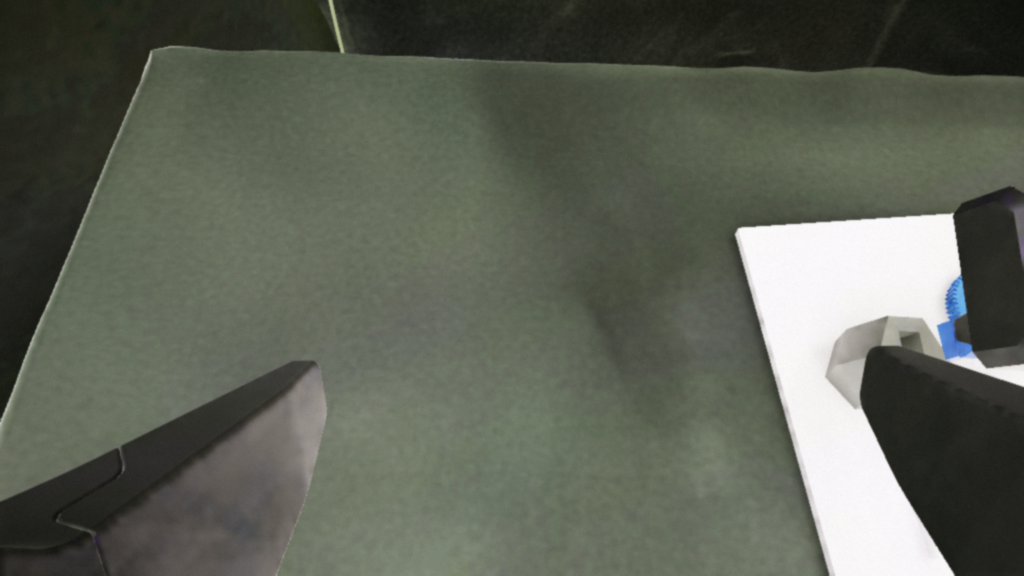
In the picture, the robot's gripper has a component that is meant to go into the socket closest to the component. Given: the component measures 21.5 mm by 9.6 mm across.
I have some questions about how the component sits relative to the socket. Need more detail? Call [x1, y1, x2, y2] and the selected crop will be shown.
[880, 310, 980, 410]
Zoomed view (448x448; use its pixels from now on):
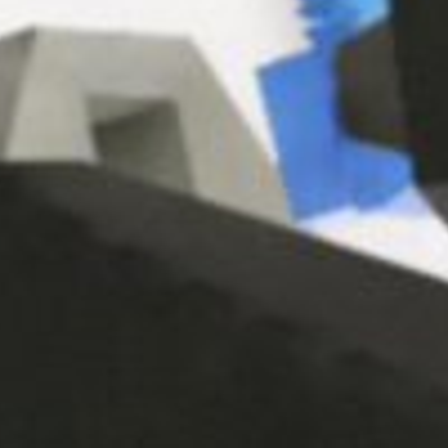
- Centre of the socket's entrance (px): (153, 205)
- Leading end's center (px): (294, 147)
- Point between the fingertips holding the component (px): (380, 105)
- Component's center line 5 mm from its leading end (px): (333, 135)
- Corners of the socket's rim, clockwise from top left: (81, 92), (176, 97), (225, 318), (129, 316)
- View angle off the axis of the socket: 50.5 degrees
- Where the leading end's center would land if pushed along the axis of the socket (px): (153, 183)
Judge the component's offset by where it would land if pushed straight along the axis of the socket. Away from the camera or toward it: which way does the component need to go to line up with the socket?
toward
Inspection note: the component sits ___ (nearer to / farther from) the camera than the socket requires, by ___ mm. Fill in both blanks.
Farther from, 1 mm
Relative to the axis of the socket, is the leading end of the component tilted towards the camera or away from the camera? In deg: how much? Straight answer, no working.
1.1 degrees towards
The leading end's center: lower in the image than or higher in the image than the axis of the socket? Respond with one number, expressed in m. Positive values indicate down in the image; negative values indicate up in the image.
-0.002
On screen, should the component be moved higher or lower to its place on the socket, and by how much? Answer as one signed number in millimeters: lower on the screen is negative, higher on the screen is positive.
-2 mm
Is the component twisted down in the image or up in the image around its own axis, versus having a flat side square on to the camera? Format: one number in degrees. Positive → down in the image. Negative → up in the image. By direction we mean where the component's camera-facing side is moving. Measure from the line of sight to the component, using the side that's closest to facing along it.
-16.6
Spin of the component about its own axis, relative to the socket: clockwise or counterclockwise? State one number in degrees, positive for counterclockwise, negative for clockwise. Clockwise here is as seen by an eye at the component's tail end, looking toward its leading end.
-2.0
